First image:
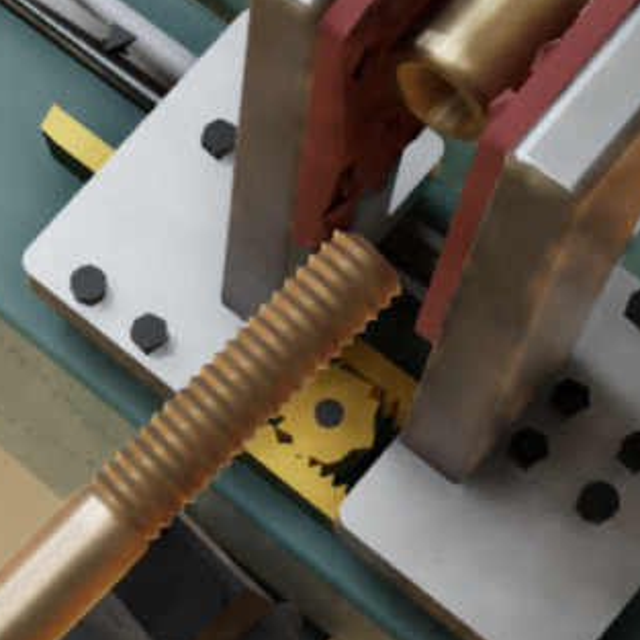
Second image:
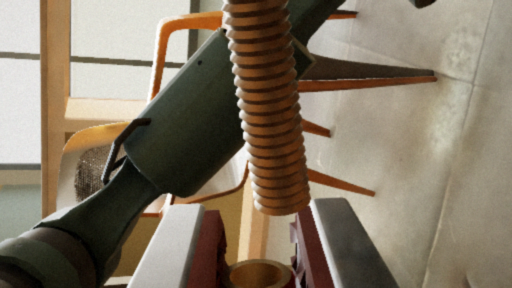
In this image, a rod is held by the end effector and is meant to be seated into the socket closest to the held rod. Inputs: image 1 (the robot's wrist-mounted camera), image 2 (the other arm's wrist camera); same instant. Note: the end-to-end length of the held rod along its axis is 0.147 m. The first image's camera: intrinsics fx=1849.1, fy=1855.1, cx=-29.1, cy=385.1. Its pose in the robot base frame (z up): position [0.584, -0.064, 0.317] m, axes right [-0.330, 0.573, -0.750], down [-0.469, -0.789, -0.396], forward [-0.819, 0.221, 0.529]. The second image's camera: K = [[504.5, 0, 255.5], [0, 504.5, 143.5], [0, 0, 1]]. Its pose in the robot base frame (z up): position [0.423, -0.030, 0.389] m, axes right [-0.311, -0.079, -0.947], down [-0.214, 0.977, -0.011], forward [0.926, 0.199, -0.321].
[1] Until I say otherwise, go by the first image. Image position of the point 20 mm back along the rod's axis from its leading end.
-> (173, 456)
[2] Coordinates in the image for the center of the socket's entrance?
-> (435, 97)
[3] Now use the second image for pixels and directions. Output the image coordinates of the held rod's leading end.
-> (283, 205)
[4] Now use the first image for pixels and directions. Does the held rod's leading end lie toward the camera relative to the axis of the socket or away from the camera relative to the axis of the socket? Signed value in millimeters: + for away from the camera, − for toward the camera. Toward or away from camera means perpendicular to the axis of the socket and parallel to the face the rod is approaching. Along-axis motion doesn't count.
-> +2.9
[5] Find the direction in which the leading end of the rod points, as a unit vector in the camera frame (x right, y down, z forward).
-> [0.70, -0.71, -0.08]
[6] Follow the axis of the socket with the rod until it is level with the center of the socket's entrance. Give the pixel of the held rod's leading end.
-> (468, 147)
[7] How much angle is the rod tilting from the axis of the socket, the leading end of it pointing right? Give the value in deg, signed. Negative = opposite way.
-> +4
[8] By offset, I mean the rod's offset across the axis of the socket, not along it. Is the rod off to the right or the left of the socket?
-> It's off to the right.
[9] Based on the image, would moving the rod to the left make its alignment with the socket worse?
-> No
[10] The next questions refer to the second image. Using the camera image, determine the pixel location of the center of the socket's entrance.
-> (256, 275)
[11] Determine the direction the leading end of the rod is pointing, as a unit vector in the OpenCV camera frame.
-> [0.14, 0.89, 0.43]
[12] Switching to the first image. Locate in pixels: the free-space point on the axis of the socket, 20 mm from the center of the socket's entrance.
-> (250, 306)
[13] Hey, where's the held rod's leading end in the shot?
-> (375, 253)
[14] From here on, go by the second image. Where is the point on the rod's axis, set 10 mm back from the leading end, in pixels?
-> (271, 124)
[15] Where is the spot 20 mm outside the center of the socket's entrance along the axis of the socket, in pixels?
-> (248, 116)
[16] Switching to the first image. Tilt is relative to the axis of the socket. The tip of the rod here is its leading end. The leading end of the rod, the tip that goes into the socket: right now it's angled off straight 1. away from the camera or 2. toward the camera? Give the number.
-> 2
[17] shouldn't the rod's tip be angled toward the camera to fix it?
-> no
